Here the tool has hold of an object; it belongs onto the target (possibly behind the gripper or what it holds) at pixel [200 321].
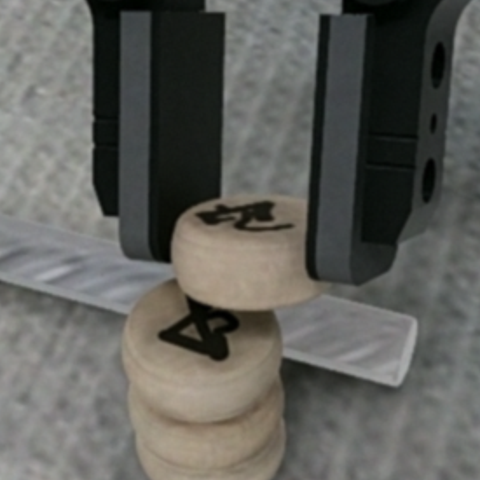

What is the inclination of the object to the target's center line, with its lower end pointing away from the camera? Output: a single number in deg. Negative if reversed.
-24

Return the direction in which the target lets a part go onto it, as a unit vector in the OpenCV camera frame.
[0.09, 0.70, 0.71]

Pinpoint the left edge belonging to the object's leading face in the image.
(178, 288)

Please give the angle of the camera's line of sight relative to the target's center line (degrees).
44°

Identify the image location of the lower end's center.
(256, 285)

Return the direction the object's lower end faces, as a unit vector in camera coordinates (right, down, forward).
[0.06, 0.93, 0.37]

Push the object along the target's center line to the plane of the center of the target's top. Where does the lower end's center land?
(256, 310)

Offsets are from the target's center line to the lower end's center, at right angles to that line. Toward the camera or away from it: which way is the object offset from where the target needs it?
Away
